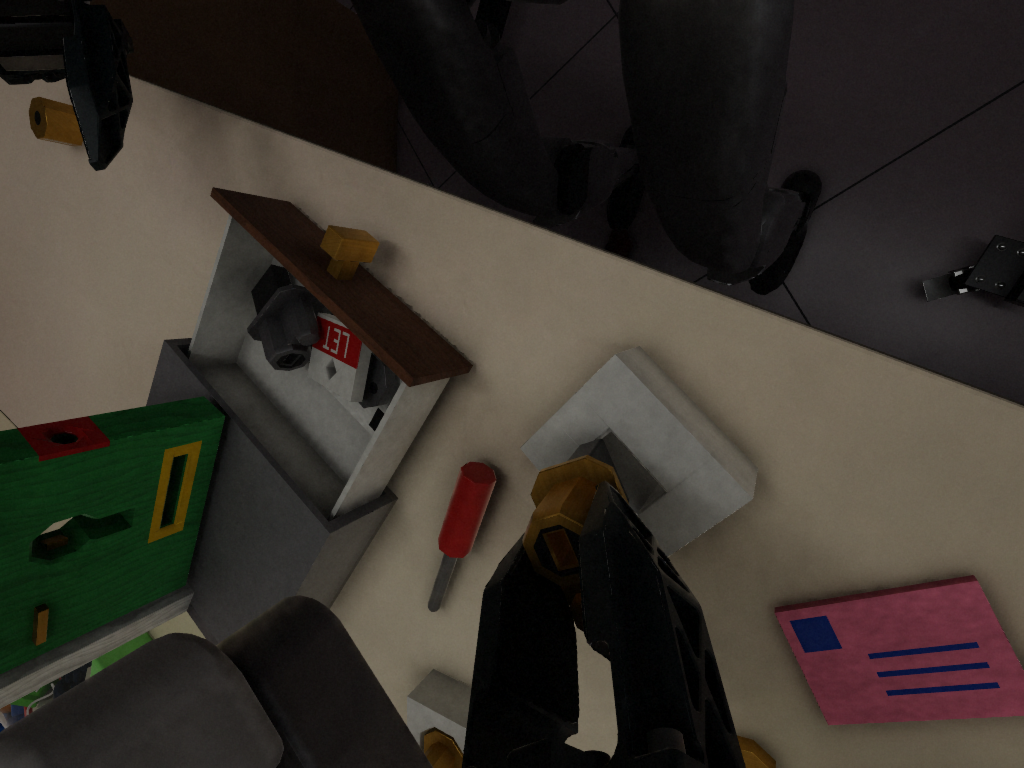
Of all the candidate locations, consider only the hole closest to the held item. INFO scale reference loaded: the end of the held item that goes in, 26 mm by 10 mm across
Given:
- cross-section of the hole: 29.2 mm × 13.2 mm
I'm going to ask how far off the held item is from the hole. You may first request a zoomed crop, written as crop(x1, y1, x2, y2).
crop(470, 340, 740, 610)
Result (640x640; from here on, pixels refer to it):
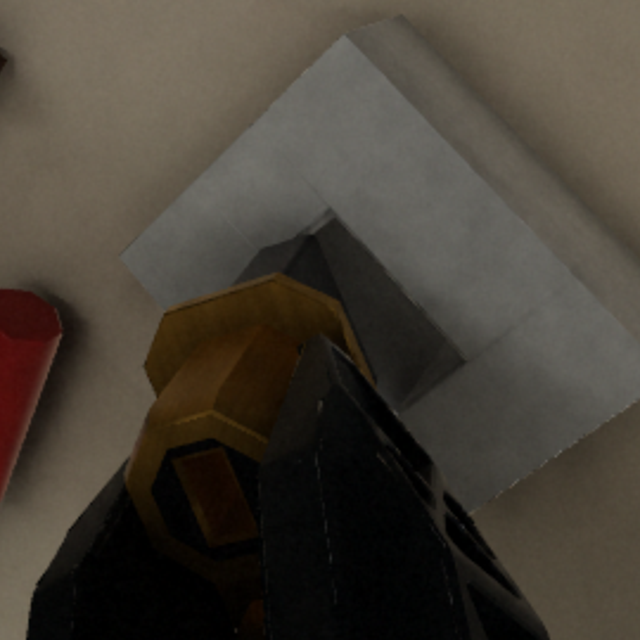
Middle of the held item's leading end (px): x=318, y=315
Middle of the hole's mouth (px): x=364, y=310
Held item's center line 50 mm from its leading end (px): x=231, y=470
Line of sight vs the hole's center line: 25 degrees
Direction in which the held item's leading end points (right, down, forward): [0.37, -0.20, 0.91]
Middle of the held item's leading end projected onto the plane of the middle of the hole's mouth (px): x=325, y=309
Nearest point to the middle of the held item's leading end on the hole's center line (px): x=358, y=316
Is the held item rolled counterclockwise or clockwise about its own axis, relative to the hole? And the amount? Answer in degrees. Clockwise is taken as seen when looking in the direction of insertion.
Clockwise, 22 degrees
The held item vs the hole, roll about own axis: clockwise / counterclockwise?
Clockwise
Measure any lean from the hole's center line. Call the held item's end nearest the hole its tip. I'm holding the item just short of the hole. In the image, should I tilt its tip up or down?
Down
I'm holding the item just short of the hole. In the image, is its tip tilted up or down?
Up
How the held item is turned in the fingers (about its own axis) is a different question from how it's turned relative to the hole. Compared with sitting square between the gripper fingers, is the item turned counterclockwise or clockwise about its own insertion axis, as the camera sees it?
Clockwise
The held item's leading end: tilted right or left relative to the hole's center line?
Left
